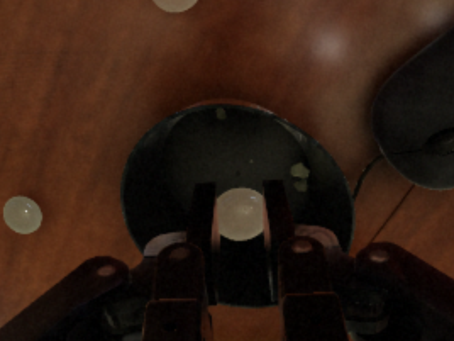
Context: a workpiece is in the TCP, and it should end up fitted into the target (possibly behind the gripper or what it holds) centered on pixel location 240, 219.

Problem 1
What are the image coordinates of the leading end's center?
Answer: [240, 207]
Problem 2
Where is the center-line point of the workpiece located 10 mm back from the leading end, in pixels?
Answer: [241, 225]
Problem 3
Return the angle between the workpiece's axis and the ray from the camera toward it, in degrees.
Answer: 36.0°
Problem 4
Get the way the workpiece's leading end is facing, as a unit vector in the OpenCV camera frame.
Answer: [-0.07, -0.57, 0.82]
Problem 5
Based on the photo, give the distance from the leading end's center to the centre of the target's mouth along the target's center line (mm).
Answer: 8.2 mm
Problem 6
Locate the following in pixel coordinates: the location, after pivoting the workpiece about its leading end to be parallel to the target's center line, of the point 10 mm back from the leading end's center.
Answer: [241, 222]
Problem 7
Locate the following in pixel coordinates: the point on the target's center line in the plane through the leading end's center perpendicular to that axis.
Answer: [241, 231]
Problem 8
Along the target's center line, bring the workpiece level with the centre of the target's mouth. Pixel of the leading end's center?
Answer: [239, 195]
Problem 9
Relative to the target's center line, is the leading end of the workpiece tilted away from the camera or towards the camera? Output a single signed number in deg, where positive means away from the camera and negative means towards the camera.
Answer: -5.8
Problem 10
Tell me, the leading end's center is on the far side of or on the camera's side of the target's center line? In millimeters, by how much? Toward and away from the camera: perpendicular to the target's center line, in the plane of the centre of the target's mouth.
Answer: Camera's side, 10.0 mm
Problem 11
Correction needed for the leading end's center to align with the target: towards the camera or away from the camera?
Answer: Away
